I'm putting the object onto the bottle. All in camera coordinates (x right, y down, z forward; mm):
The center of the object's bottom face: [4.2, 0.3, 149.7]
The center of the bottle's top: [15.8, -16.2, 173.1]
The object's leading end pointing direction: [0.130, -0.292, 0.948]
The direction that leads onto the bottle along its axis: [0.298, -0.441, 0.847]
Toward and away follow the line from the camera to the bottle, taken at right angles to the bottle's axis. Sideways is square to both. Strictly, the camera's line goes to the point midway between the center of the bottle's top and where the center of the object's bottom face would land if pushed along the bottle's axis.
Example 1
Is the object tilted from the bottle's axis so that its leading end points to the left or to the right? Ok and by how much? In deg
left, 3.9°
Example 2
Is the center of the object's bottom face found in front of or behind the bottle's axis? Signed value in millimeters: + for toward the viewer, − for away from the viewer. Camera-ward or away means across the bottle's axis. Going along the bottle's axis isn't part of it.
-4.6
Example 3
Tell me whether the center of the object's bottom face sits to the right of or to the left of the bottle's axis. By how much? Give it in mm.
left, 0.7 mm
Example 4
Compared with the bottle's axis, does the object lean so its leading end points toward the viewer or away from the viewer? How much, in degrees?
away, 13.6°
